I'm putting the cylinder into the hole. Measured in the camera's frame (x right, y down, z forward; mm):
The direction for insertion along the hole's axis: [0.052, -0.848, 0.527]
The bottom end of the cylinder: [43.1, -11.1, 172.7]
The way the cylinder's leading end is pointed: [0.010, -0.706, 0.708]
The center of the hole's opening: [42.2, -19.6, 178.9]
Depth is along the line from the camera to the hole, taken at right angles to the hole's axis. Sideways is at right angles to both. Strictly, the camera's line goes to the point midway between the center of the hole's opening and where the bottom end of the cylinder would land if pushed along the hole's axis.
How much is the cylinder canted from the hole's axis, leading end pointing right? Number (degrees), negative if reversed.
-6
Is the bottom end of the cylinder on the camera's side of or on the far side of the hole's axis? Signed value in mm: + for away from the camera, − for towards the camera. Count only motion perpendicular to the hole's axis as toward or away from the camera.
-0.4
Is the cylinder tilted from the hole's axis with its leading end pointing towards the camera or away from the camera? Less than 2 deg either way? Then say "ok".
away
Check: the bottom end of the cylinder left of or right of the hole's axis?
right
